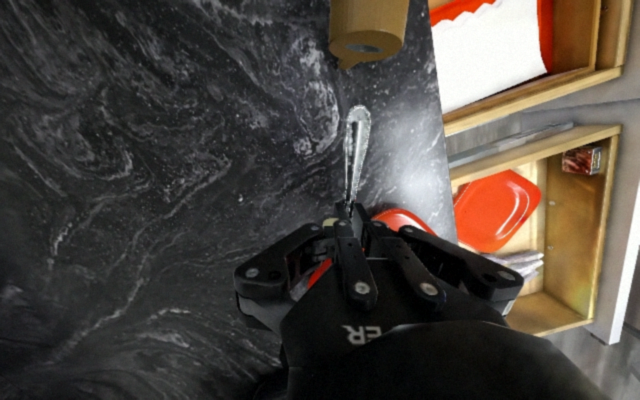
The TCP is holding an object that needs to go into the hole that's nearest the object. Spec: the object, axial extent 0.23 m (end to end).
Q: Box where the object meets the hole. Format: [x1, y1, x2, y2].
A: [250, 0, 480, 230]
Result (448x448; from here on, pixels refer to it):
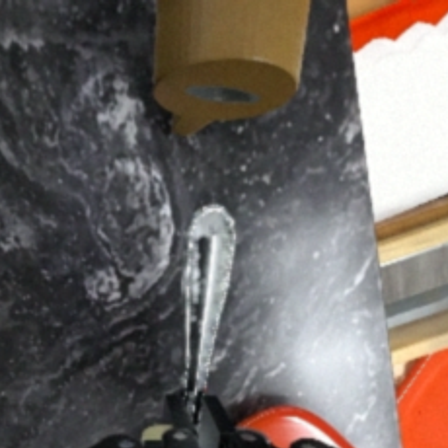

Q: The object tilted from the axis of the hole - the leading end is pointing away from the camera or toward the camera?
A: toward

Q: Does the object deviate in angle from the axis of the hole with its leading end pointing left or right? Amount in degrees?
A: right, 1 degree

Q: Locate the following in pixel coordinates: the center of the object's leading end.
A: (214, 203)

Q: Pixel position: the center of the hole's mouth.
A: (223, 94)

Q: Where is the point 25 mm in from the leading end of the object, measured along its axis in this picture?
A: (206, 275)

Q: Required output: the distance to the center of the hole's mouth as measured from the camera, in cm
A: 16.3 cm

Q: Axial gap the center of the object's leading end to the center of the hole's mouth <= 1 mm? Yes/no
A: no

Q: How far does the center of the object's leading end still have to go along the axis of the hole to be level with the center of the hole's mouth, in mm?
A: 32.5 mm

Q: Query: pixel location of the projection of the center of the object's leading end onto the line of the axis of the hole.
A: (213, 202)

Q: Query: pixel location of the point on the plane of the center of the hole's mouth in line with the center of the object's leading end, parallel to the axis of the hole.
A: (223, 98)

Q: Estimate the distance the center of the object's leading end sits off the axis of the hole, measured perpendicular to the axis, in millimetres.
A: 2.5 mm
